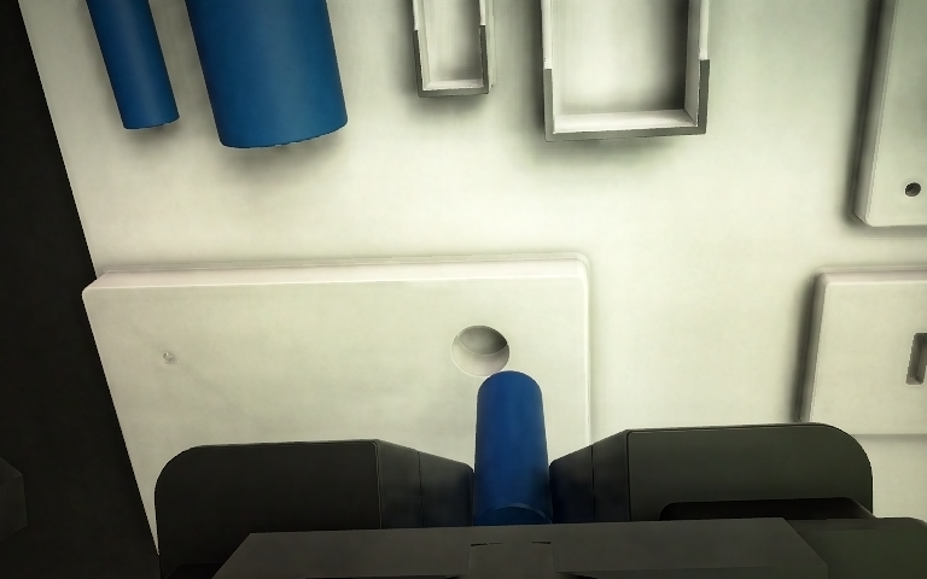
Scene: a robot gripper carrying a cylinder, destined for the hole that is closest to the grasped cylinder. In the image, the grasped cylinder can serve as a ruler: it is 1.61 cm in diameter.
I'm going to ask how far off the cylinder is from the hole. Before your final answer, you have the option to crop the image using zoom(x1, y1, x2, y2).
zoom(350, 239, 690, 579)
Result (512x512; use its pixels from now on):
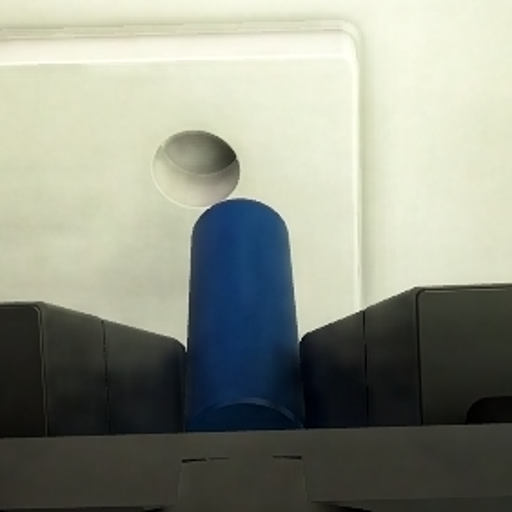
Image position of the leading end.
x=240, y=238
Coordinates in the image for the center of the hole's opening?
x=195, y=170
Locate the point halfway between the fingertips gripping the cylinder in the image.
x=252, y=370
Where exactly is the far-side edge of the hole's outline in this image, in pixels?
x=191, y=207
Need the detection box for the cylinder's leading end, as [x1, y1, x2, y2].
[191, 197, 288, 279]
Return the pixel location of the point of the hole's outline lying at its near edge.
x=200, y=131
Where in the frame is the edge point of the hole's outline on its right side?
x=239, y=176
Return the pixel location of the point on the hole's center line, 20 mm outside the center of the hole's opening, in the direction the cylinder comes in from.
x=186, y=224
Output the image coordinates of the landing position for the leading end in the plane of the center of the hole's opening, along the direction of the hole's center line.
x=249, y=145
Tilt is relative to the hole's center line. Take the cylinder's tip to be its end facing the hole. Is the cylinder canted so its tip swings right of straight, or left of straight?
Left
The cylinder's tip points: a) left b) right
a
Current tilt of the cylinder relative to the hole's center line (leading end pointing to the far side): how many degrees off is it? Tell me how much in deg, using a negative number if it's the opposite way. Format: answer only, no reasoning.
-0.5
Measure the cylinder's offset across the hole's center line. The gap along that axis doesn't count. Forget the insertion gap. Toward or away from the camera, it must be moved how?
Away from the camera
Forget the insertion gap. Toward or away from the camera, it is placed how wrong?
Too much toward the camera
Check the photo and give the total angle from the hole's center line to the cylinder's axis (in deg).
3.9°
